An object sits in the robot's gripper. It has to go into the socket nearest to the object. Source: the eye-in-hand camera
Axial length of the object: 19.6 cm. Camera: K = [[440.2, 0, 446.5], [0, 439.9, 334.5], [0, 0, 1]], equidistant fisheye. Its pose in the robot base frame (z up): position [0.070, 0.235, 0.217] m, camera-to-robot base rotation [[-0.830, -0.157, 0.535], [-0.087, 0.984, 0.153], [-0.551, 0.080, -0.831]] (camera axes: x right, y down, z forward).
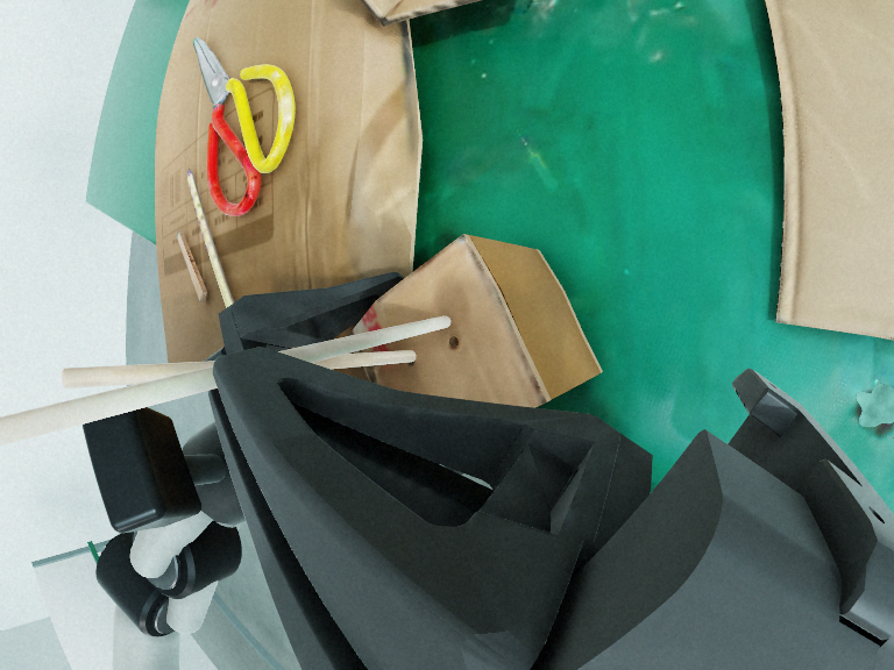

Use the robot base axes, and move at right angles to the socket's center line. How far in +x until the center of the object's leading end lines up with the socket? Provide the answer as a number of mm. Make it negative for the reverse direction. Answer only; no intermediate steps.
-4
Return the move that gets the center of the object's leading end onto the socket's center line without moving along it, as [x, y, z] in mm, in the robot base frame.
[-3.9, 7.6, 0.0]
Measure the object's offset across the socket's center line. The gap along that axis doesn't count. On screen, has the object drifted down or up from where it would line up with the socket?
Up
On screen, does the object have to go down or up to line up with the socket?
Down
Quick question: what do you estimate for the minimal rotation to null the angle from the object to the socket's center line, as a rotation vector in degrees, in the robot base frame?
[2, 6, 0]
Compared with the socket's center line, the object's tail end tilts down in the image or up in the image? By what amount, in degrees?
down, 3.9 deg
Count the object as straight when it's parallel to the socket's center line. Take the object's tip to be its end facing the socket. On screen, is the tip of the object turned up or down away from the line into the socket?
up
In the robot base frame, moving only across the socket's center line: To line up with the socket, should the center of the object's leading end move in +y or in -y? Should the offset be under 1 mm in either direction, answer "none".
+y
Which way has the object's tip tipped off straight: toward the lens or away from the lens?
Away from the lens, by 4.8°.
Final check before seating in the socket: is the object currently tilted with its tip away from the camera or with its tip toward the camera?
It is tilted with its tip 4.8° away from the camera.
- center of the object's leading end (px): [446, 321]
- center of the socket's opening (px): [453, 341]
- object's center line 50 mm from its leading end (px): [367, 340]
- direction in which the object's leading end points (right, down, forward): [0.47, -0.14, 0.87]
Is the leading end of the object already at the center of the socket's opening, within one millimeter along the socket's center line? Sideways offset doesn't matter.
yes
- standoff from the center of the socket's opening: 1 mm
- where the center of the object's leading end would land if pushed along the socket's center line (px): [447, 321]
